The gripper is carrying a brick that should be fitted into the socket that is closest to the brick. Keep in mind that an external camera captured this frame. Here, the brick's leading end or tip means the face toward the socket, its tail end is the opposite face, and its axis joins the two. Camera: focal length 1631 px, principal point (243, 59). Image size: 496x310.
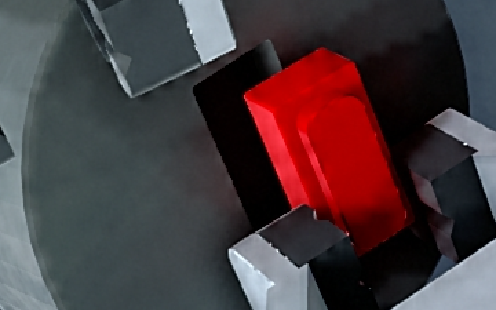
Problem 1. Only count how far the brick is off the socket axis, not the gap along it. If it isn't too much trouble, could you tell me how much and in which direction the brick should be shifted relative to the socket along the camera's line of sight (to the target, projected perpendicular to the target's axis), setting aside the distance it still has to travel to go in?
8 mm toward the camera
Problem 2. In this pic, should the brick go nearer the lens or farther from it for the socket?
Nearer
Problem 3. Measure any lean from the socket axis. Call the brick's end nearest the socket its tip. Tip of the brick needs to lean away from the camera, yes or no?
No
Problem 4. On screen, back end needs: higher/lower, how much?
Higher, 9°
